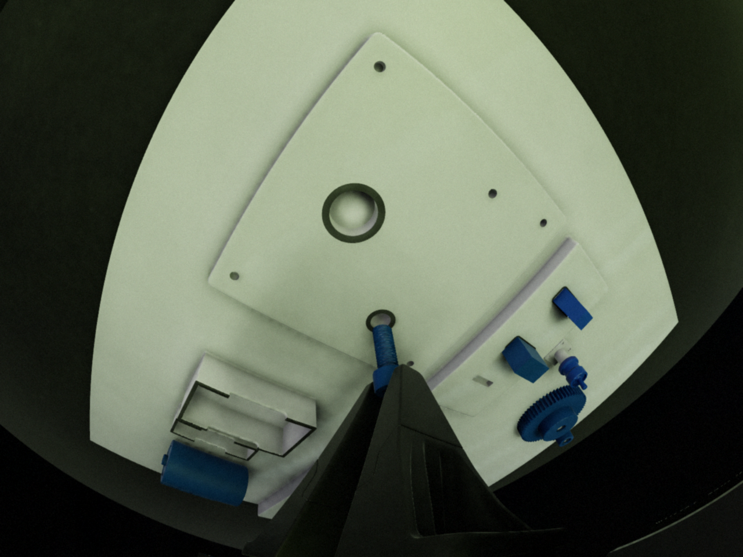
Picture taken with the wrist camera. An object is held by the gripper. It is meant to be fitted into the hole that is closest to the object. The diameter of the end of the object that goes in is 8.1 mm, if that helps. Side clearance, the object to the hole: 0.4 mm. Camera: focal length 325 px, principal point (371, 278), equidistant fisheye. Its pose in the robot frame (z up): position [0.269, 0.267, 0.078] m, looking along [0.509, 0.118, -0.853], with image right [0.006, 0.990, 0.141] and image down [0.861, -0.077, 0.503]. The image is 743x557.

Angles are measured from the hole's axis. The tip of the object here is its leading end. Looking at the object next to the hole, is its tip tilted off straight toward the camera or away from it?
Its tip is tilted off toward the camera.
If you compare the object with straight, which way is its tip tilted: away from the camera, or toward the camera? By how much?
Toward the camera, 13 degrees
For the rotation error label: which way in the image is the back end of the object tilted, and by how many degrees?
Left, 4°
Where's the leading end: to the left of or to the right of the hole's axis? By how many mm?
Left, 0.4 mm
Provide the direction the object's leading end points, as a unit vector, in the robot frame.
[-0.24, 0.03, -0.97]
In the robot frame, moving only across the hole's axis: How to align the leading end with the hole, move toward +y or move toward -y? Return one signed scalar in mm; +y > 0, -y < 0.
0.3
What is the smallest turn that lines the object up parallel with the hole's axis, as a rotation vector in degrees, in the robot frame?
[-2, -14, 0]
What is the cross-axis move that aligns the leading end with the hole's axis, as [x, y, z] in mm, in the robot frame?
[-0.4, 0.3, 0.0]
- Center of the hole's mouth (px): (380, 321)
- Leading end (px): (382, 330)
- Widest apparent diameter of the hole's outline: 21 px
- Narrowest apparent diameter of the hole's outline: 16 px
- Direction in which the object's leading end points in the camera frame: [-0.11, -0.70, 0.71]
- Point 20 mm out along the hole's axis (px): (389, 353)
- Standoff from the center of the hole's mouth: 5.2 mm
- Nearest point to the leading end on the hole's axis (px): (382, 329)
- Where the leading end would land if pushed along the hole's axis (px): (380, 322)
